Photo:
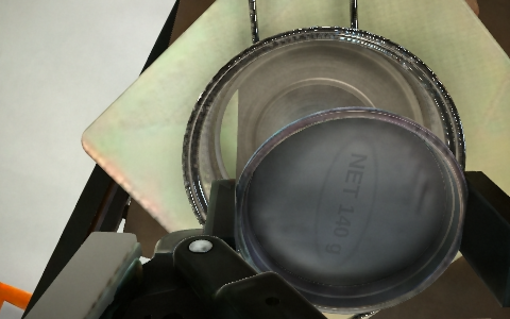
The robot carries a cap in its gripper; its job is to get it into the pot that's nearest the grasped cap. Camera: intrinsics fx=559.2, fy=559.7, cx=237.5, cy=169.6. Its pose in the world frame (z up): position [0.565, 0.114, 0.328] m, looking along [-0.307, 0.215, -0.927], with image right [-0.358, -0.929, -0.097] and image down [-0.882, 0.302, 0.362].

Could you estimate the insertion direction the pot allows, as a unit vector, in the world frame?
[0.00, 0.00, -1.00]
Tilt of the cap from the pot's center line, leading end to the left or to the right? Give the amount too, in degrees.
1° left
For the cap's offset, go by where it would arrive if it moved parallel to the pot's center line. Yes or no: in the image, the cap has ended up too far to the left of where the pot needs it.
No
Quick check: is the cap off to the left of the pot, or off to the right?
It's off to the right.
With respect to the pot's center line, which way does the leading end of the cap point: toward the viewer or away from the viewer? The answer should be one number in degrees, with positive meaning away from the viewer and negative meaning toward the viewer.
-4
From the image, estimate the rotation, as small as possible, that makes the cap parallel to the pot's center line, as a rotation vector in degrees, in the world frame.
[0, 4, 0]
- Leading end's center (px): (345, 205)
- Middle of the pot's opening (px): (319, 169)
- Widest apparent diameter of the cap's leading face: 201 px
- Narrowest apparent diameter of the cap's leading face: 174 px
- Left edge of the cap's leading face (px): (248, 219)
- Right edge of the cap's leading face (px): (447, 191)
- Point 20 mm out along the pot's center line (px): (322, 191)
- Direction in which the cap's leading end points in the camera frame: [0.07, -0.42, 0.91]
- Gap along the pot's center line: 34 mm
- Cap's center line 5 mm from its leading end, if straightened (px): (346, 213)
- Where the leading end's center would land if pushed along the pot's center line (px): (337, 165)
